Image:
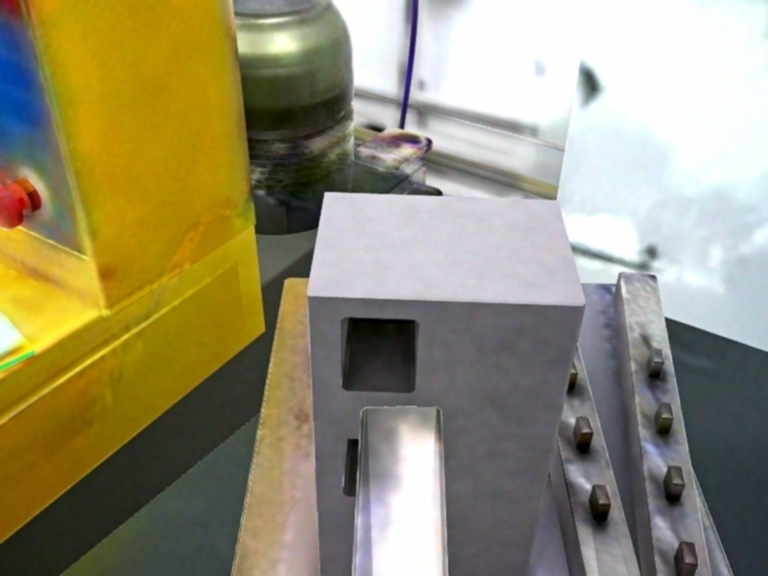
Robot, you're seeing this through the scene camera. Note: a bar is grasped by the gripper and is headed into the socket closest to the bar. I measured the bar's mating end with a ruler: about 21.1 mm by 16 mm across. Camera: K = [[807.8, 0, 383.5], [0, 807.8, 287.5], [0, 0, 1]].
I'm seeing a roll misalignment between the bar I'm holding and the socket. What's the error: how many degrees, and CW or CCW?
3.7° CCW
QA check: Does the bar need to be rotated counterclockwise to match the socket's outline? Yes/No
No
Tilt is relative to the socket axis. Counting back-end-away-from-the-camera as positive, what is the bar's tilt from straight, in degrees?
6.1 degrees
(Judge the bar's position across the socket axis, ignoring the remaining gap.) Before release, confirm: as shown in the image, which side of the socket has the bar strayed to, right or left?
Right
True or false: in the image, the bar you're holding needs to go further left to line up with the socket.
True
